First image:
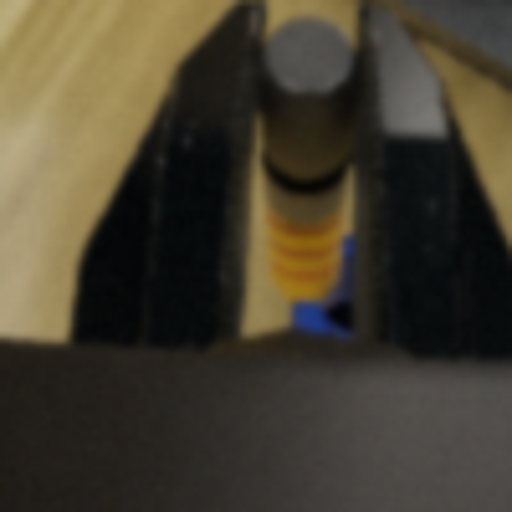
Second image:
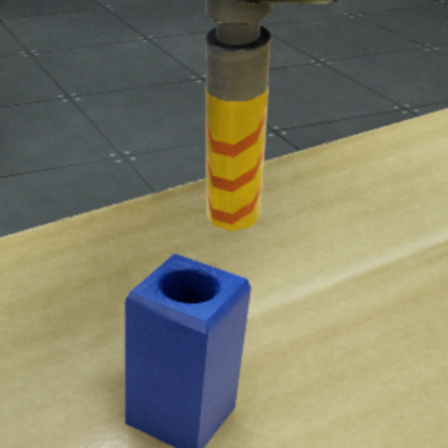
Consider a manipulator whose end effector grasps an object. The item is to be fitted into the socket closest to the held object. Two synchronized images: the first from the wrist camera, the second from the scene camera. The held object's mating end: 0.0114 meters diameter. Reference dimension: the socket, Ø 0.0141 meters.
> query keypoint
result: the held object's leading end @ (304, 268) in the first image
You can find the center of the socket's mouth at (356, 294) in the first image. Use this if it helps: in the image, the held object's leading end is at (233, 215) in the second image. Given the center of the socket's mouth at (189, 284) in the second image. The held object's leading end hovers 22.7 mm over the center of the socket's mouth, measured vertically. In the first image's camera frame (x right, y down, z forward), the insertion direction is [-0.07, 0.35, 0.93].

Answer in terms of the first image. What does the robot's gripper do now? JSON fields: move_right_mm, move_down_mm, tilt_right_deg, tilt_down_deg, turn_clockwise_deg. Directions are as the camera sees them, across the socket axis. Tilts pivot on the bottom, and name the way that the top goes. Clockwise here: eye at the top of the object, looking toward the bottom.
{"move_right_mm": 9.8, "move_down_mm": -0.4, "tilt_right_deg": 0, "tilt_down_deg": 9, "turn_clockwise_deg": 0}
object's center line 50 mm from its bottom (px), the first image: (307, 121)
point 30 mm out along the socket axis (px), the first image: (365, 257)
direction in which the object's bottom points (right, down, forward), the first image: [-0.07, 0.49, 0.87]
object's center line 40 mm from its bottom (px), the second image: (237, 42)
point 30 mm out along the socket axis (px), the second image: (196, 175)
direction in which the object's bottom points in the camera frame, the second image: [0.08, 0.68, 0.73]
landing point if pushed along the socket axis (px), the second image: (224, 296)
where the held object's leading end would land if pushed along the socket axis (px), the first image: (303, 295)
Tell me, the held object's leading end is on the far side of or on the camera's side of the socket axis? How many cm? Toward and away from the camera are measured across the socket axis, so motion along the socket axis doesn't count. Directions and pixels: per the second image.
camera's side, 0.38 cm
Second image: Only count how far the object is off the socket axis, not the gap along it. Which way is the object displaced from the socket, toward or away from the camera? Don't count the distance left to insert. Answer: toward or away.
toward
